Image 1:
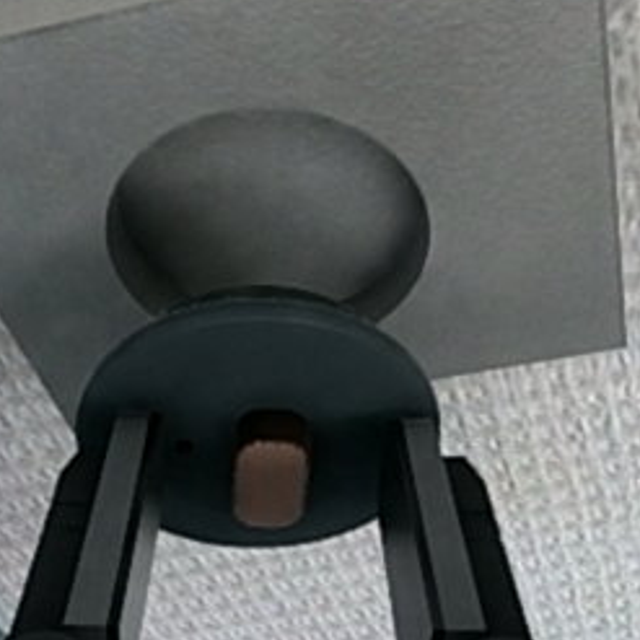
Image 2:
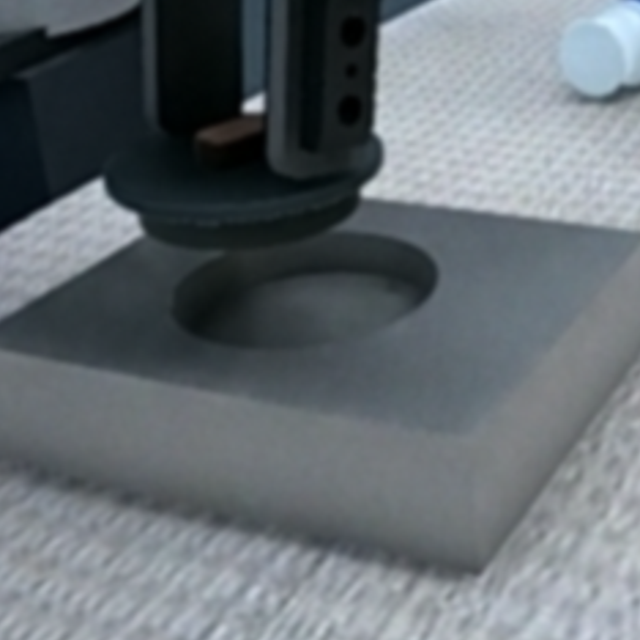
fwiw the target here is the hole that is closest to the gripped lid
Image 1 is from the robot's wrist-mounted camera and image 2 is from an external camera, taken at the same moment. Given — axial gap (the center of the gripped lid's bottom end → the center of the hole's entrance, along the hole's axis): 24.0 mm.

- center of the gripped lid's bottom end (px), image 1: [261, 384]
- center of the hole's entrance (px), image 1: [268, 243]
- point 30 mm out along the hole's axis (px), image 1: [262, 365]
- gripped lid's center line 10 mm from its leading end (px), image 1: [259, 432]
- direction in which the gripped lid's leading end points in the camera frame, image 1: [-0.03, -0.53, 0.85]
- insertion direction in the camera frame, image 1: [-0.01, -0.54, 0.84]
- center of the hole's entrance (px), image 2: [305, 284]
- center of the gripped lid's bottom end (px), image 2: [251, 207]
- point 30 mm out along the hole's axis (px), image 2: [290, 165]
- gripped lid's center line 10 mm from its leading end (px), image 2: [246, 165]
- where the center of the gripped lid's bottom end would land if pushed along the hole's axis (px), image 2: [264, 303]
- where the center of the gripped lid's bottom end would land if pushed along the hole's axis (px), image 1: [266, 288]
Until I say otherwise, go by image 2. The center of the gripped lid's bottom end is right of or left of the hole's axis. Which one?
left
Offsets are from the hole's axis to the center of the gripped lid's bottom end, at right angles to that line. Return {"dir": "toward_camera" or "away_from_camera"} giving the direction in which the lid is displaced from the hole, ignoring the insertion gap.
{"dir": "toward_camera"}
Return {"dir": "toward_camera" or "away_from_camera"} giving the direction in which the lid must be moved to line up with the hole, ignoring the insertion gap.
{"dir": "away_from_camera"}
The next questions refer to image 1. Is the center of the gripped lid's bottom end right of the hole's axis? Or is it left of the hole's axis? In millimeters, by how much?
0.0 mm
